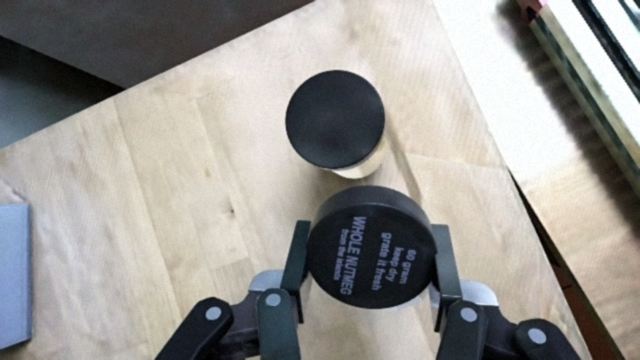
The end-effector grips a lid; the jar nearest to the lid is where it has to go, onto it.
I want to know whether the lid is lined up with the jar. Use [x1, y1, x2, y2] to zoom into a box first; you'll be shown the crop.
[310, 50, 600, 340]
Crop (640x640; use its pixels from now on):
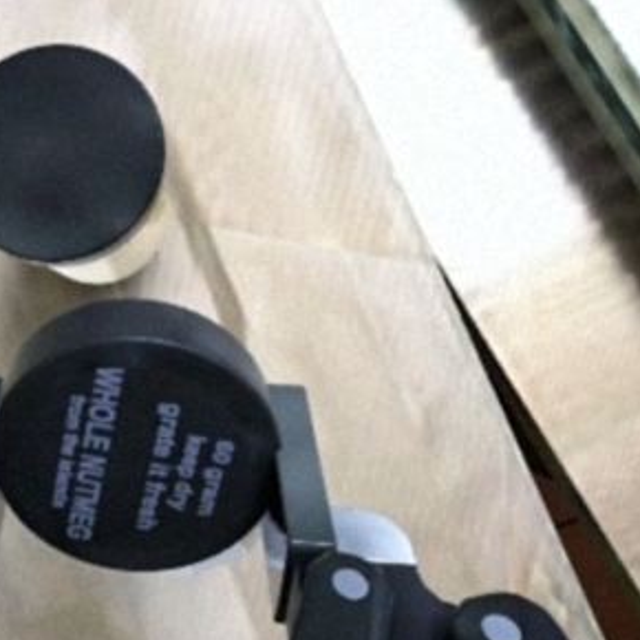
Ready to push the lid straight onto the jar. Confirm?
No. Tilt the lid's tail end 3° left and 31° toward the top of the picture, pivoting on its leading end. Shift the lid 7.2 mm right and 10.8 mm toward the bottom of the picture. Then push it straight on.
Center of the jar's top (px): (174,465)
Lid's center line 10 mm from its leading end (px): (132,451)
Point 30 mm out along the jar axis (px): (171,488)
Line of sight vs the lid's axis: 35°
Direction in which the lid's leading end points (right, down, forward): [0.11, -0.45, 0.89]
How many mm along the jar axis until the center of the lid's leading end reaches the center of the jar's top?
Unclear when looking along the axis: roughly 2 to 22 mm. A look from the side would settle it.
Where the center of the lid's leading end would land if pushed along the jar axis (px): (138,411)
